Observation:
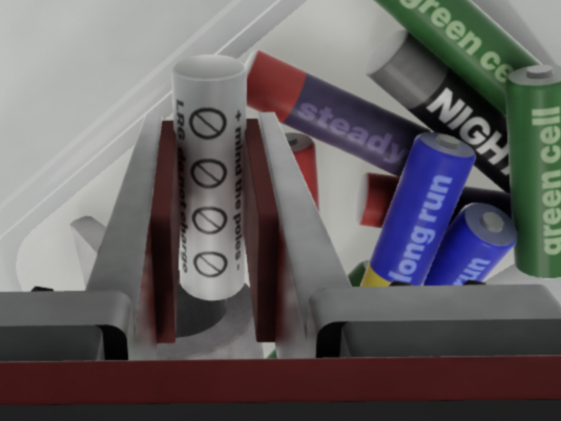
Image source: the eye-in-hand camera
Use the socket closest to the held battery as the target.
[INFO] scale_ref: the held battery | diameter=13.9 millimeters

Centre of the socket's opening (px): (182, 308)
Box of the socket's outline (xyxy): [137, 282, 227, 337]
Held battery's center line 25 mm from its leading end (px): (210, 185)
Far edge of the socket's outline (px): (179, 283)
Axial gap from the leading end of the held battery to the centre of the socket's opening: 5 mm
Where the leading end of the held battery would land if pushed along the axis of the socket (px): (215, 305)
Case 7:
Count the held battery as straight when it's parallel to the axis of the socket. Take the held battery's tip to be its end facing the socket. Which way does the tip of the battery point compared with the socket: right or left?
Left
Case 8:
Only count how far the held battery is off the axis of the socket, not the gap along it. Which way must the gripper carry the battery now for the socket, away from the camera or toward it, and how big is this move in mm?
Away from the camera, 1 mm.
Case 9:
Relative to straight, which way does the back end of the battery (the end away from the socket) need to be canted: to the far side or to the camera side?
Far side
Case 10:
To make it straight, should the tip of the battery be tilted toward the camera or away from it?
The tip should be tilted 3° toward the camera.
